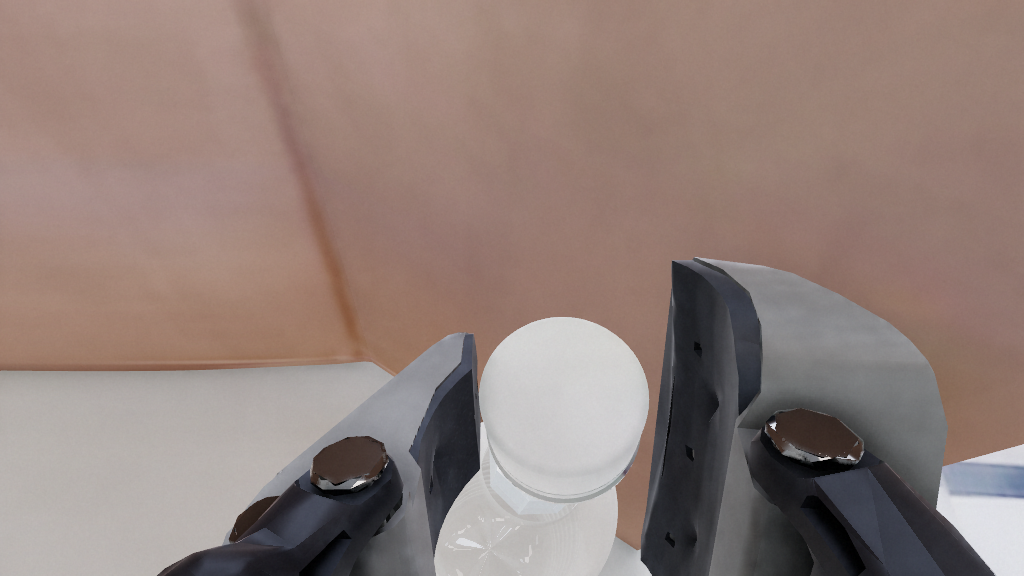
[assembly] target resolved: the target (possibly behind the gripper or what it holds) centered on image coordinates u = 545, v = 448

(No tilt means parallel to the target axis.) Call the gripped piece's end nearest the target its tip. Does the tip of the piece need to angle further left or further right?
Further left
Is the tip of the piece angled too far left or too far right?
Too far right
